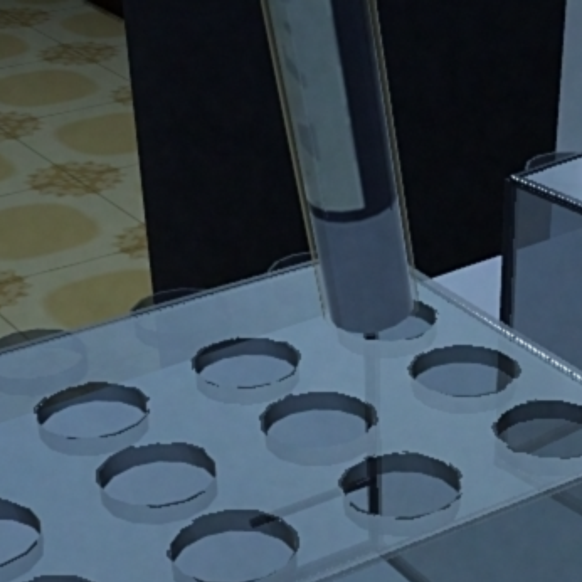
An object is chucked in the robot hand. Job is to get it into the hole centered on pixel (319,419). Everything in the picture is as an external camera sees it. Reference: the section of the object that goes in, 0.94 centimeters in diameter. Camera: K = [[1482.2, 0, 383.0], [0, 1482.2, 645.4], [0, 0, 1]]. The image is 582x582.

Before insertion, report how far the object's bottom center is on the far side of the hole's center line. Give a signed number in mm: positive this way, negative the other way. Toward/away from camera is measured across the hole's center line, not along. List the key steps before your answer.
Bottom at [371, 309], hole at [319, 419]
Gap along the axis ≈ 13.2 mm
Pushed straight in, it lands at [372, 427]
Its miss has a component of 8.7 px to the near side
Scale that way ≈ 4.76 px/mm
Offset = 8.7 / 4.76 = 1.8 mm
So: -1.8
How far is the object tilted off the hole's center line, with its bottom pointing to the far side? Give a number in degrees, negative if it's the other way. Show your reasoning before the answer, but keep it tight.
If it were straight, the object would be seen about 65° from end-on
It's seen about 58° from end-on
Its top leans 65 - 58 = 7° to the near side, so its bottom points to the far side
So: 7
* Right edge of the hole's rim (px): [375, 418]
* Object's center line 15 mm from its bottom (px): [347, 169]
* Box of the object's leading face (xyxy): [324, 282, 419, 337]
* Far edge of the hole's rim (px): [319, 392]
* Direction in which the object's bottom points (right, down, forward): [0.14, 0.70, 0.70]
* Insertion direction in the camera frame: [0.00, 0.79, 0.61]
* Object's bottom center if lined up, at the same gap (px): [315, 302]
